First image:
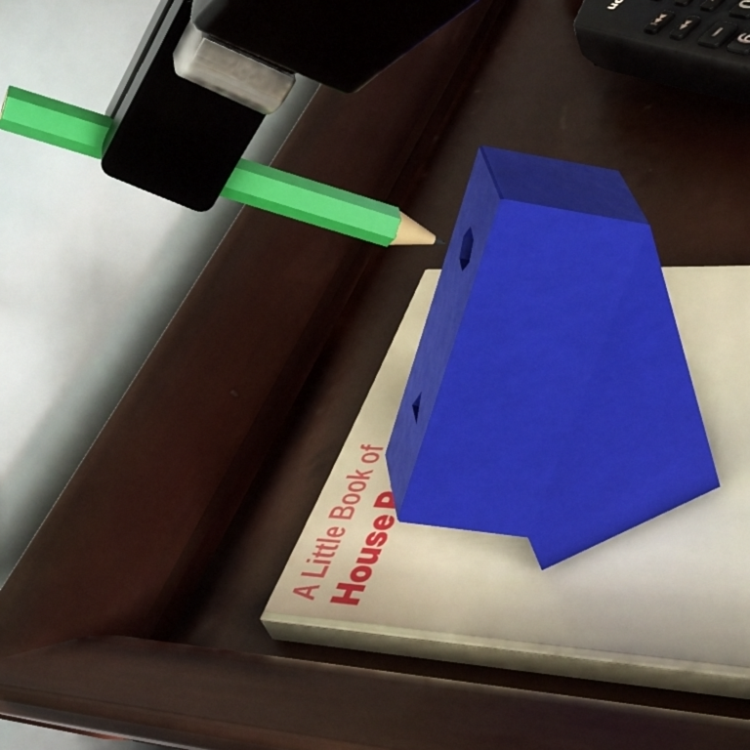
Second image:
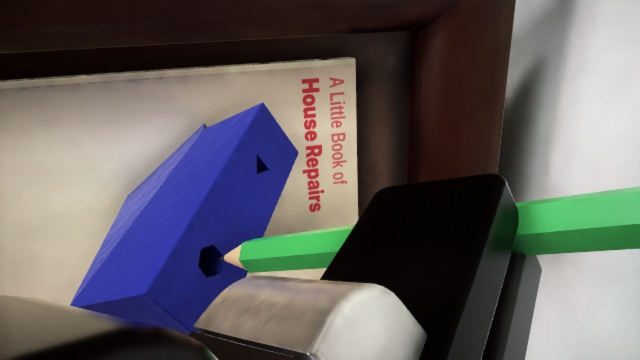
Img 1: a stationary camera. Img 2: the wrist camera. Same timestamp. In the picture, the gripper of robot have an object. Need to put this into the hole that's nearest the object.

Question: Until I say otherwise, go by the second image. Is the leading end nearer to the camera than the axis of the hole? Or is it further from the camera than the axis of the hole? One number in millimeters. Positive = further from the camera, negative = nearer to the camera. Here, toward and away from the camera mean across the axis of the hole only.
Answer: -1.8
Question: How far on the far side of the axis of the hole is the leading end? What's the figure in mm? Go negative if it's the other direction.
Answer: -1.8
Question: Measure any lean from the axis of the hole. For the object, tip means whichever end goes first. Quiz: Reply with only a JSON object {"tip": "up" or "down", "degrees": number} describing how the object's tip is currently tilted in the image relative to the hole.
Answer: {"tip": "up", "degrees": 5}
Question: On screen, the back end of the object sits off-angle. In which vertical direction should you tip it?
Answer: Up
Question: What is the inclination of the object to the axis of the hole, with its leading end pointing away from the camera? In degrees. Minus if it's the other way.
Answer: +8
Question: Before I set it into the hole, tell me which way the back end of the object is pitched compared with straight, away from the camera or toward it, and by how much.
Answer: Toward the camera by 8°
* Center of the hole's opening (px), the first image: (466, 248)
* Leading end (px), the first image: (445, 243)
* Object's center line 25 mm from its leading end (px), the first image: (326, 206)
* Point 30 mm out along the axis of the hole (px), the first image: (317, 224)
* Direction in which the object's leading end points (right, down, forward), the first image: [0.91, 0.25, 0.33]
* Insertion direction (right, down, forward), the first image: [0.97, 0.14, 0.22]
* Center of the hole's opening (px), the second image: (211, 261)
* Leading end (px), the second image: (220, 258)
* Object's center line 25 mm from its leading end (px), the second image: (296, 250)
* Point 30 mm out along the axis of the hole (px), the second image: (310, 239)
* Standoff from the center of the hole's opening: 4.9 mm
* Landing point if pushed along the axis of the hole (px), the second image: (206, 261)
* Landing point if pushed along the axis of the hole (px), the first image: (469, 247)
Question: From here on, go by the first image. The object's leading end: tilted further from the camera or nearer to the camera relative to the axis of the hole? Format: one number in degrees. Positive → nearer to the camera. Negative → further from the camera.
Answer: -6
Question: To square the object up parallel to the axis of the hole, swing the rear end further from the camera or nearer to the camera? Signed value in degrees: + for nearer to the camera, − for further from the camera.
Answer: -6
